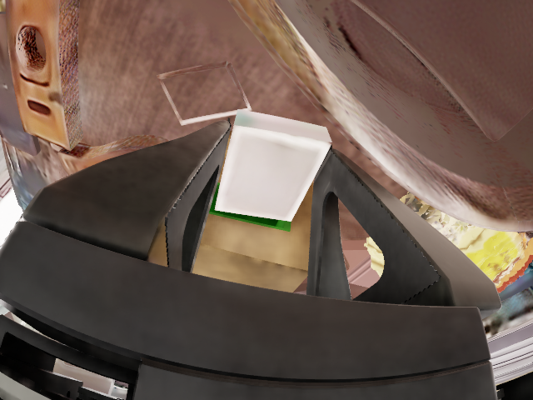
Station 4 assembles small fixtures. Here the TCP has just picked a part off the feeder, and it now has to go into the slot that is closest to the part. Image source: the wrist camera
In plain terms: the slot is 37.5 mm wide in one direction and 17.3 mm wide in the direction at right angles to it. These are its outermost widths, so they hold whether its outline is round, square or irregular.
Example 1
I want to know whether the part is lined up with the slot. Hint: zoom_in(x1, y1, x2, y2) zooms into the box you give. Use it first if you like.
zoom_in(160, 110, 340, 290)
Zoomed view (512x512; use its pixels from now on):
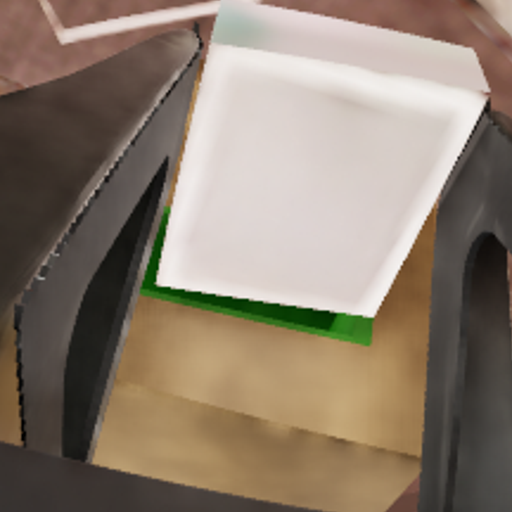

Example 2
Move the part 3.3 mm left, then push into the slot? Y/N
No. Tilt the part's back end 3.7° toward the camera, pivoting on its leading end. Roll it 6.3° clockwise, as seen from its back end. Then make that move, and guide it straight in.

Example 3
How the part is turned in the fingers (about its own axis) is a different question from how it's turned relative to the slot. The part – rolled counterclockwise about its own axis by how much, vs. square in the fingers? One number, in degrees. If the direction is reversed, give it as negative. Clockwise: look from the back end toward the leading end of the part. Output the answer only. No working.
1.3

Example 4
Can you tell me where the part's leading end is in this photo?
(268, 274)

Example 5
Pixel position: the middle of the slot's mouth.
(246, 275)

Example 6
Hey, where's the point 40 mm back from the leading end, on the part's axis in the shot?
(344, 64)

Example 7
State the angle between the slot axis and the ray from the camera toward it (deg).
40.9°

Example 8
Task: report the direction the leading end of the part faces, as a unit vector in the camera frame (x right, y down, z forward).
[-0.27, 0.68, 0.68]

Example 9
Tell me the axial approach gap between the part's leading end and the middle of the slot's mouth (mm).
2.0 mm

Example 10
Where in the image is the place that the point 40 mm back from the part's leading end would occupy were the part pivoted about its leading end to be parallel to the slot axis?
(339, 74)

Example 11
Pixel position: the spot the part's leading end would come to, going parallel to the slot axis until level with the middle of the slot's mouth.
(265, 282)
